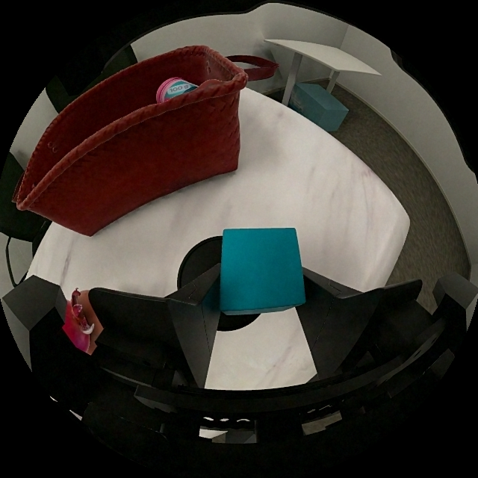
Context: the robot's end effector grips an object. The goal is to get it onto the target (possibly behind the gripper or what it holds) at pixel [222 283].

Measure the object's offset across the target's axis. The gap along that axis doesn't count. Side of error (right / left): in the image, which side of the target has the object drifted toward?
Right
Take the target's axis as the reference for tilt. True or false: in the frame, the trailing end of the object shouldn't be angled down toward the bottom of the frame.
False
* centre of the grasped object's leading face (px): [255, 284]
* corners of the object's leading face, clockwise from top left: [227, 255], [280, 255], [285, 313], [225, 314]
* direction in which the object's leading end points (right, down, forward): [-0.03, 0.48, 0.87]
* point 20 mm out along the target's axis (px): [220, 283]
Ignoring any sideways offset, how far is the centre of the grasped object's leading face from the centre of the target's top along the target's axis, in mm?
Unclear from nearly end-on: roughly 20 to 36 mm. A look from the side would settle it.
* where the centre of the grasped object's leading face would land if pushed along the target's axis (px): [251, 282]
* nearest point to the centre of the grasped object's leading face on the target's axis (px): [219, 284]
